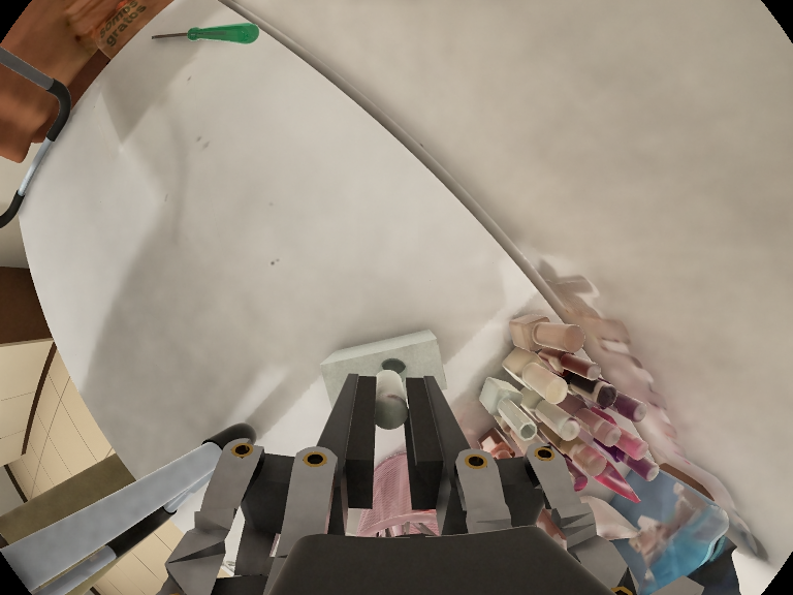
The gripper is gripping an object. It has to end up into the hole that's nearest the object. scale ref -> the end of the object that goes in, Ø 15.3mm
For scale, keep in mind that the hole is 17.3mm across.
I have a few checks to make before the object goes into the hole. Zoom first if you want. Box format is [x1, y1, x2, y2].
[320, 330, 430, 440]
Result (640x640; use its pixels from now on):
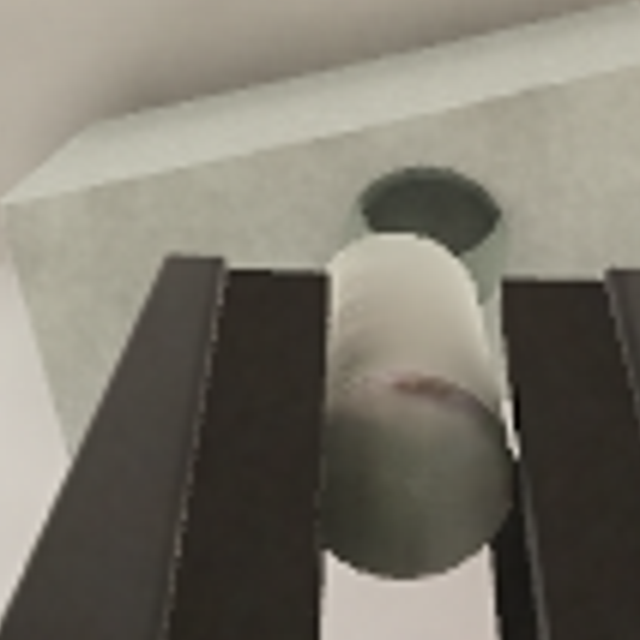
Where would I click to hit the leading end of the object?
(395, 308)
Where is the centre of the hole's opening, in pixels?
(425, 246)
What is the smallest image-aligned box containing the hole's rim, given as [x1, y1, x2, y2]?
[341, 166, 509, 325]
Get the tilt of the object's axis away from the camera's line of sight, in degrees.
14°
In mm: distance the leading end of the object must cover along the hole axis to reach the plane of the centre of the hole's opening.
Can't tell exactly from nearly end-on: roughly 20 to 41 mm. A look from the side would settle it.
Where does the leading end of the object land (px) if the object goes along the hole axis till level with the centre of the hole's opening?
(404, 248)
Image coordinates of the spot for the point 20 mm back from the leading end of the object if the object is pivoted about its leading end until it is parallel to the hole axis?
(384, 373)
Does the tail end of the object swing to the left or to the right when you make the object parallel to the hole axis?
Left
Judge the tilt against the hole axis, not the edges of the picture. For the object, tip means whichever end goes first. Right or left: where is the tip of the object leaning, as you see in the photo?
left
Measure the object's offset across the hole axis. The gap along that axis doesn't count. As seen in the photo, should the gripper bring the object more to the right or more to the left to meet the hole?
It should bring it more to the right.
